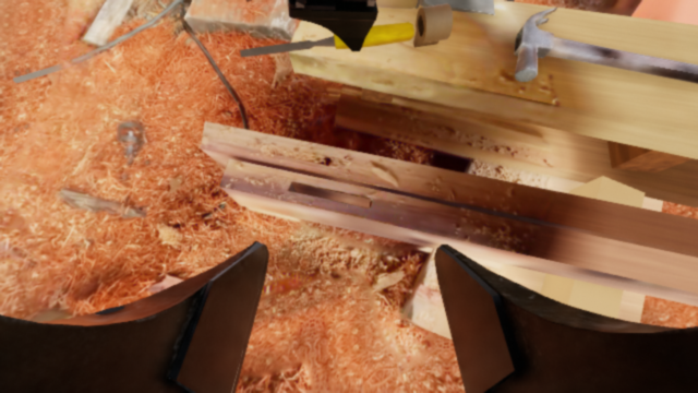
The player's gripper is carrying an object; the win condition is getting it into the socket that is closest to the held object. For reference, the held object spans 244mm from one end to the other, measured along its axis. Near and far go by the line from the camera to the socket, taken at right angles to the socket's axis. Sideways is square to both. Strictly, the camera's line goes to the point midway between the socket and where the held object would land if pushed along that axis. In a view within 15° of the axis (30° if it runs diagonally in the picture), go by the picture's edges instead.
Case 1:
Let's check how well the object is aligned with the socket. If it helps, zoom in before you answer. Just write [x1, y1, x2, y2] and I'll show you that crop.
[340, 0, 450, 110]
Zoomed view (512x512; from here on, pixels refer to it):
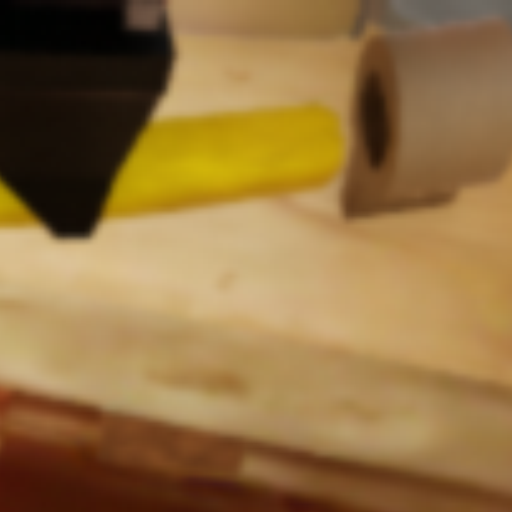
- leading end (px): (338, 143)
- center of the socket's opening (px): (374, 120)
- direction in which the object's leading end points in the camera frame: [0.99, -0.15, 0.04]
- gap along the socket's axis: 9.9 mm
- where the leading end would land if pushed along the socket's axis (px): (370, 139)
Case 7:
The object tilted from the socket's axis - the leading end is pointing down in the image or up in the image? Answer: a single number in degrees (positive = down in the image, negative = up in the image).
1
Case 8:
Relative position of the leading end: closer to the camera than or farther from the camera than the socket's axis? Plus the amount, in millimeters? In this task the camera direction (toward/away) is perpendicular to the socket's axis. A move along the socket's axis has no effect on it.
Unclear from this view: probably between 0.0 mm and 19.0 mm farther. A closer look or another angle would help.
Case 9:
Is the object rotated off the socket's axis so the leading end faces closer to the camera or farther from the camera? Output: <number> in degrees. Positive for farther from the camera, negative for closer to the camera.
-1
